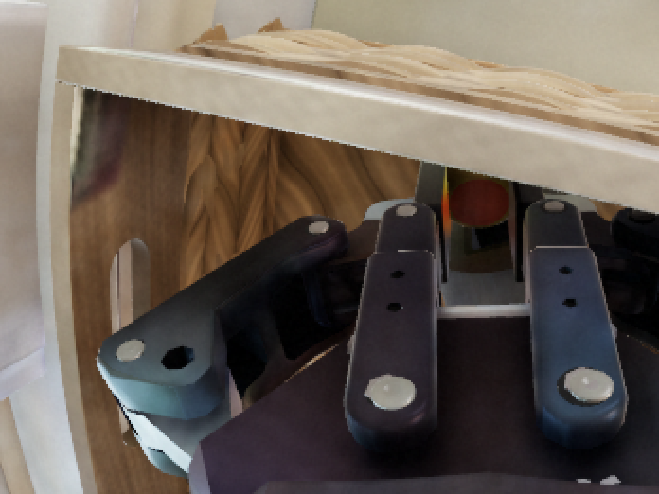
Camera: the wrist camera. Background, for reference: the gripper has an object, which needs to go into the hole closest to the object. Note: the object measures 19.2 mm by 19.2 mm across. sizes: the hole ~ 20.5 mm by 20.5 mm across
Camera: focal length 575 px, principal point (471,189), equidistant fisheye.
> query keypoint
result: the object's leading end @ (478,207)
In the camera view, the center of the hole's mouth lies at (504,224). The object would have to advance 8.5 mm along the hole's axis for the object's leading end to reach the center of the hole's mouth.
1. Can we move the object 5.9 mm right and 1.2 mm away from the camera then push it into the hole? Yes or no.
No. Tilt the object's tail end 11° left and 14° away from the camera, pivoting on its leading end. Then make that move, and slide it straight in.
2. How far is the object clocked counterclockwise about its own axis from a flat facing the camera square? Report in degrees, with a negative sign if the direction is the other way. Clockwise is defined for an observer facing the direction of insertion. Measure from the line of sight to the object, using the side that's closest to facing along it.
1
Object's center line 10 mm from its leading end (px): (478,180)
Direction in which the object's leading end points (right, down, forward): [0.03, 0.79, 0.62]
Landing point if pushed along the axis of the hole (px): (485,231)
